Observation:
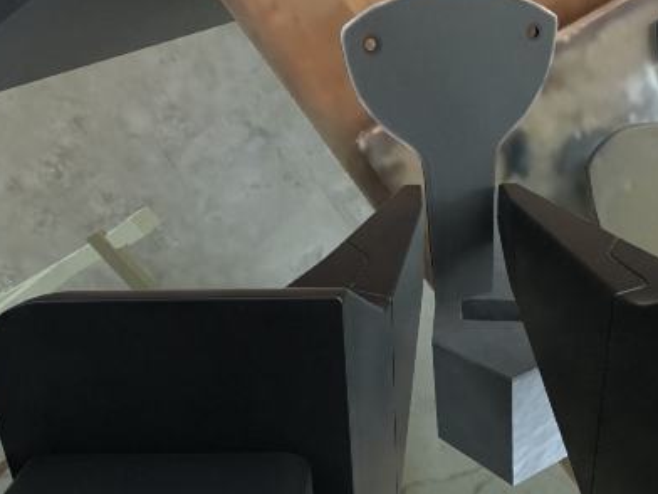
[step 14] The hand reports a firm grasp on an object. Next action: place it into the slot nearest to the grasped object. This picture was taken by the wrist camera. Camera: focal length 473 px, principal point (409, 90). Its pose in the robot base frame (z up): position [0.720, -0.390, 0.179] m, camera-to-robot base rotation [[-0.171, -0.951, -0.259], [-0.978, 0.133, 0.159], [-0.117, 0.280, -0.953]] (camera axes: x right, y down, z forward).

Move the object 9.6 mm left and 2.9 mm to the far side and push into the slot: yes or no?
No. That move goes the wrong way. Tilt the object's rear end 5° to the near side, pivoting on its leading end. Twist it 23° clockwise, as seen from its rear end. Move the object 9.6 mm right and 2.9 mm to the far side. Then push it straight in.
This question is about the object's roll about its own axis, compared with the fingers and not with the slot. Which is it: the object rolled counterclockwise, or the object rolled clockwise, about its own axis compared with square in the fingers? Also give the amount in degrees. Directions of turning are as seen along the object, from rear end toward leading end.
Counterclockwise, 16°
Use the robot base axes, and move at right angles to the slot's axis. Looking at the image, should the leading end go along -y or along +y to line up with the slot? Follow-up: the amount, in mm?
-y, 9.6 mm
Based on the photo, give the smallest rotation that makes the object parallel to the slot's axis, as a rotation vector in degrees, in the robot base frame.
[0, -5, 0]
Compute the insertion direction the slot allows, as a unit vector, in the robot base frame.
[-0.99, 0.11, 0.00]
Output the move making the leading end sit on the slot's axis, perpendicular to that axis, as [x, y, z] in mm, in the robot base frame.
[-1.0, -9.6, -2.7]
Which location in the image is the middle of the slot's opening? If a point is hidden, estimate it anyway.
(504, 310)
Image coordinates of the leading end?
(464, 298)
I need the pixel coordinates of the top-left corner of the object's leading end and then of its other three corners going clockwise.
(435, 304), (490, 290), (492, 293), (436, 307)
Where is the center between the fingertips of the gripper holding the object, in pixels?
(453, 206)
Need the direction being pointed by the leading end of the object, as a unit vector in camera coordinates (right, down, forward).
[0.06, 0.98, 0.20]
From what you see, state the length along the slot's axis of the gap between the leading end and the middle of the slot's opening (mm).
5.3 mm
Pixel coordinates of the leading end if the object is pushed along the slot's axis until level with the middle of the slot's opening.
(465, 317)
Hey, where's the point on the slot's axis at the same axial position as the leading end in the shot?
(504, 291)
